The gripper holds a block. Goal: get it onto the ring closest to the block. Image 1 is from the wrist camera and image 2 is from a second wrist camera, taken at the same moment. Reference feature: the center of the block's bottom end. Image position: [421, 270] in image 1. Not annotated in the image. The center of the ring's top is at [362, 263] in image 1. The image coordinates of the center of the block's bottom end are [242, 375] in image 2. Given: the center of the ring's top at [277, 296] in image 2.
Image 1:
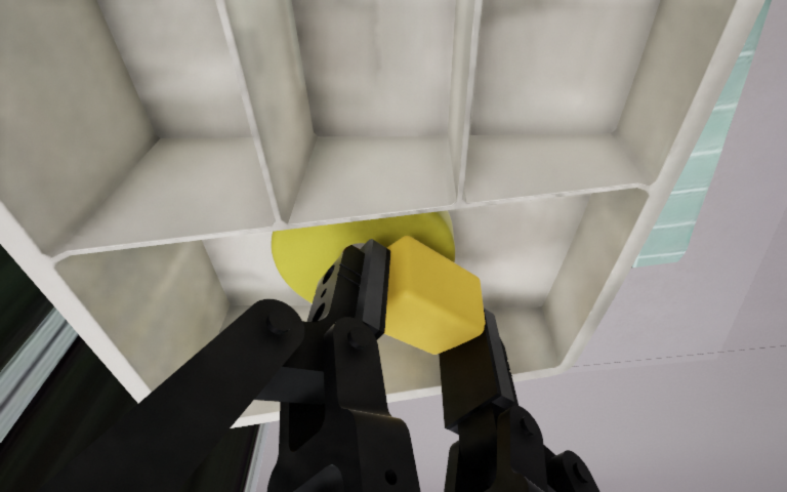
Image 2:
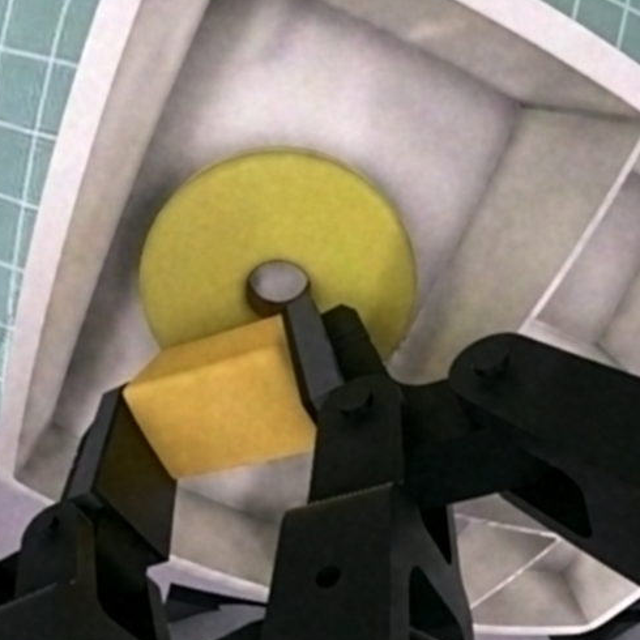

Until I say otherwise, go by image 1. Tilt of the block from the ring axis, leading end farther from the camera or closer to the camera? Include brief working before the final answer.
If it were straight, the block would be seen about 45° from end-on
It's seen about 55° from end-on
Its tail end leans 55 - 45 = 10° farther from the camera, so its leading end points closer to the camera
Final answer: Closer
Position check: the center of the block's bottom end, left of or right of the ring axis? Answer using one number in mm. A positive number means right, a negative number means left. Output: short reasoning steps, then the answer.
Leading end at [421, 270], ring at [362, 263]
Gap along the axis ≈ 3.8 mm
Pushed straight on, it lands at [421, 262]
Its miss has a component of 58.2 px right
Scale that way ≈ 2.83 px/mm
Offset = 58.2 / 2.83 = 20.6 mm
Final answer: 20.6
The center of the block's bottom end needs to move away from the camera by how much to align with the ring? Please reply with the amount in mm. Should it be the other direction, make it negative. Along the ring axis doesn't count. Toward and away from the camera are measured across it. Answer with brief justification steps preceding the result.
Image 1: leading end at [421, 270], ring at [362, 263]
Image 2: leading end at [242, 375], ring at [277, 296]
Let g be the gap along the axis, d the offset away from image 1's camera, and s the offset to the right in image 1
s ≈ 20.5 mm
In image 1 it looks 0.1 mm out along the axis: 0.7 g + 0.71 d - 0.07 s = 0.1
In image 2 it looks -7.7 mm across the axis (right is positive): -0.9 d - 0.44 s = -7.7
Solving: g = 3.7 mm, d = -1.5 mm
Final answer: 1.5
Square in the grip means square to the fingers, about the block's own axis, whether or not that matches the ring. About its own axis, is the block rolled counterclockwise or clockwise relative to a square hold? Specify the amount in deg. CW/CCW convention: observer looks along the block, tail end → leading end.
Clockwise, 6°
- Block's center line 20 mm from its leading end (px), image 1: [422, 322]
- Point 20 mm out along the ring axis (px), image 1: [357, 307]
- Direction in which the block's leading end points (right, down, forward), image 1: [0.03, -0.79, 0.62]
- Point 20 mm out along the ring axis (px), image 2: [276, 334]
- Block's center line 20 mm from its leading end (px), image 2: [219, 417]
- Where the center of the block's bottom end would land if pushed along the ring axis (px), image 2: [243, 368]
